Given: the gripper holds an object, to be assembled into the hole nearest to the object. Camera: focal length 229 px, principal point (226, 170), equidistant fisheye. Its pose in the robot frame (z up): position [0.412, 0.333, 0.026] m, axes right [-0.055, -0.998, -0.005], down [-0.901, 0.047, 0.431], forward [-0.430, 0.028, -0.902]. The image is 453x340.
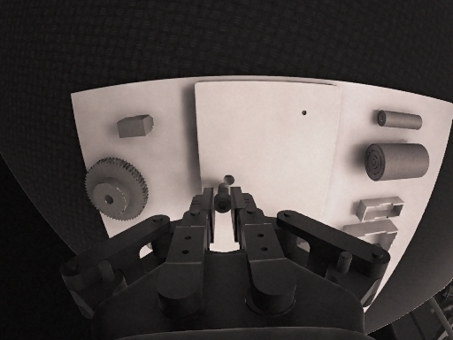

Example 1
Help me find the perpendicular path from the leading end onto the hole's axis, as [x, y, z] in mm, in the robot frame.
[3.9, -4.0, 0.0]
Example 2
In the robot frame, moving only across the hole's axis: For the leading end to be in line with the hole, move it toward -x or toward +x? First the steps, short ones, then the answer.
Move to the right ≈ 3.8 mm, along [-0.07, -1.00, 0.00]
Move away from the viewer ≈ -4.2 mm, along [-1.00, 0.07, 0.00]
x: 3.8 × -0.07 + -4.2 × -1.0 = 3.9 mm
Answer: +x
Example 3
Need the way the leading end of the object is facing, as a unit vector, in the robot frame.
[-0.06, -0.01, -1.00]
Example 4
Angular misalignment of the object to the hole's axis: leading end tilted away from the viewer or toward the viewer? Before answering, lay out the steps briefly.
If it were straight, the object would be seen about 30° from end-on
It's seen about 26° from end-on
Its tail end leans 30 - 26 = 4° toward the viewer, so its leading end points away from the viewer
Answer: away
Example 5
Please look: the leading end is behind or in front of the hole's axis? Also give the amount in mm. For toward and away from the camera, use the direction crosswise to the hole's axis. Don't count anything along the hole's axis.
behind, 4.2 mm
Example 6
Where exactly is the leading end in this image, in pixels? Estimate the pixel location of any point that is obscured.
(223, 187)
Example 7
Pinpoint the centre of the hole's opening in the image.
(228, 180)
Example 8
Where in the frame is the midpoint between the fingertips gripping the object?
(222, 204)
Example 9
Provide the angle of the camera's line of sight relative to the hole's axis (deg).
28 deg
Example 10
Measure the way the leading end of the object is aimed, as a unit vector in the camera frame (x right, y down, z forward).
[0.01, -0.37, 0.93]
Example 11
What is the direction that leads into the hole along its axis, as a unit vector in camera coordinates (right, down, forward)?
[0.00, -0.43, 0.90]
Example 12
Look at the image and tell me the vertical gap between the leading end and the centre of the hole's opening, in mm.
3.5 mm
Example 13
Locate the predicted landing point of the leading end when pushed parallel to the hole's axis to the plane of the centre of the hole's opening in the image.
(223, 184)
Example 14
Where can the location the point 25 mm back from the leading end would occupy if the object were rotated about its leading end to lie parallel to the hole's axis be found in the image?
(223, 205)
